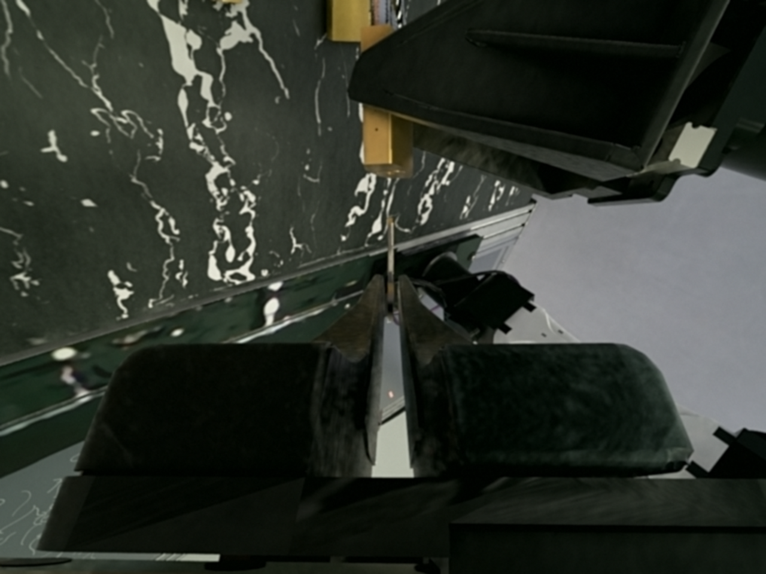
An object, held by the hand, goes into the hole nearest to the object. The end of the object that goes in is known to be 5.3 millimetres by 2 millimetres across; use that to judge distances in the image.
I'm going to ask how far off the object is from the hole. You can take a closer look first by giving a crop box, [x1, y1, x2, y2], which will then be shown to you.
[310, 140, 470, 300]
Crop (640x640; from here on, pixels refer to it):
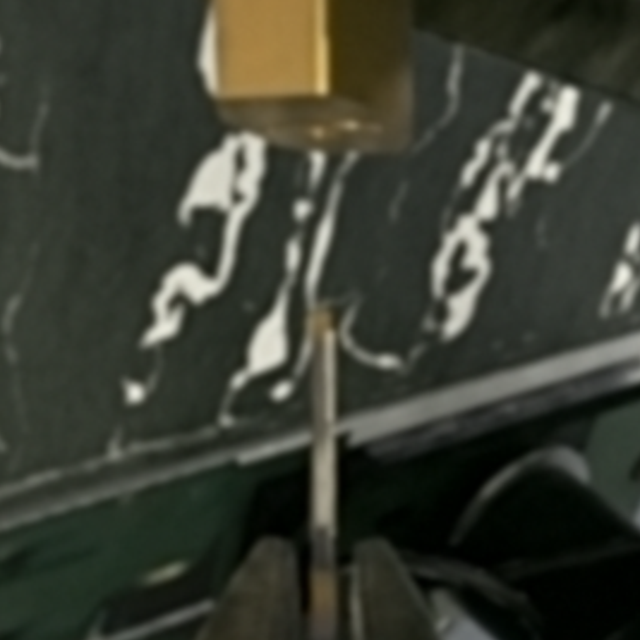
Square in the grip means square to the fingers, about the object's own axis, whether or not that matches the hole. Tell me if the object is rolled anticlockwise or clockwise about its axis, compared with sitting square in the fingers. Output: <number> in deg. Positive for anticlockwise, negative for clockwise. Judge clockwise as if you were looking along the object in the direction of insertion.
2
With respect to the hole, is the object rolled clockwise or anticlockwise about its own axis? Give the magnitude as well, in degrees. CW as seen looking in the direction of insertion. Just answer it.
8° clockwise
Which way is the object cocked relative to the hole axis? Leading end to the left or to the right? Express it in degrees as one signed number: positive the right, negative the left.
0
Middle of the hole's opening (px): (323, 132)
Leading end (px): (321, 311)
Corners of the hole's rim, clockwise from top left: (304, 129), (329, 128), (341, 135), (317, 136)
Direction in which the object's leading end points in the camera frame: [-0.01, -0.98, -0.21]
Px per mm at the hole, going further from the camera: 1.1
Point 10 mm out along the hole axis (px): (324, 240)
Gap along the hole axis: 16.7 mm
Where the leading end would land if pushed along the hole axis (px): (319, 133)
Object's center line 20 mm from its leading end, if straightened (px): (323, 514)
